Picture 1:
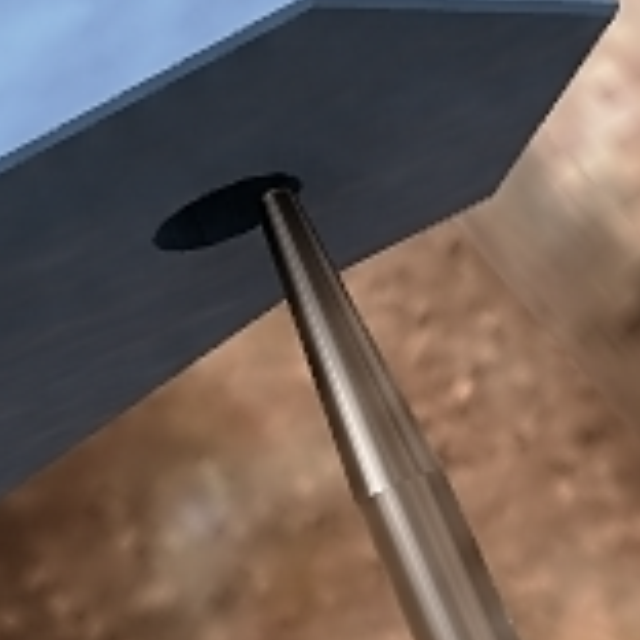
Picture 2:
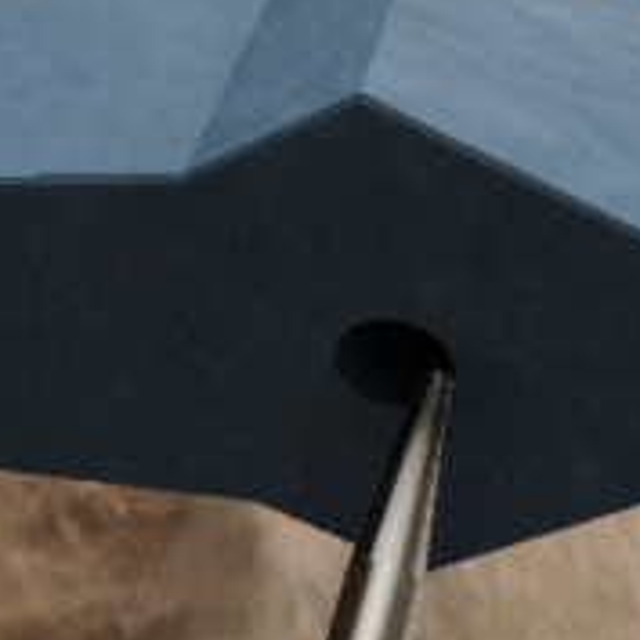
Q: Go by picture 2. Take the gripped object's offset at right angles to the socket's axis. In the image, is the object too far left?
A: No
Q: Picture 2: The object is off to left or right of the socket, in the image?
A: Right
